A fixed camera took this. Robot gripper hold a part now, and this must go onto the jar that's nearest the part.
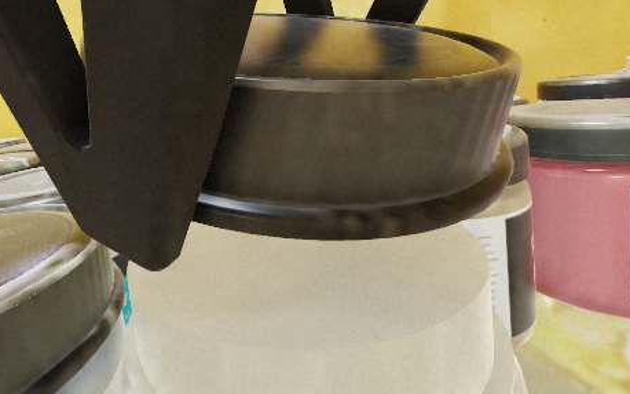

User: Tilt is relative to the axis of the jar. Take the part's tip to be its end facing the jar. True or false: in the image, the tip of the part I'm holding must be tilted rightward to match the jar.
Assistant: True
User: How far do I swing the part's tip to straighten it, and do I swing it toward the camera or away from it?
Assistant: 15°, toward the camera
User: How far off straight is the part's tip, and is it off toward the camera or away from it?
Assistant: 15°, away from the camera
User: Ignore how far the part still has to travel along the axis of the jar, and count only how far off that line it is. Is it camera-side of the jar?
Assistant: No.
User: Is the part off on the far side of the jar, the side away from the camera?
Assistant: Yes
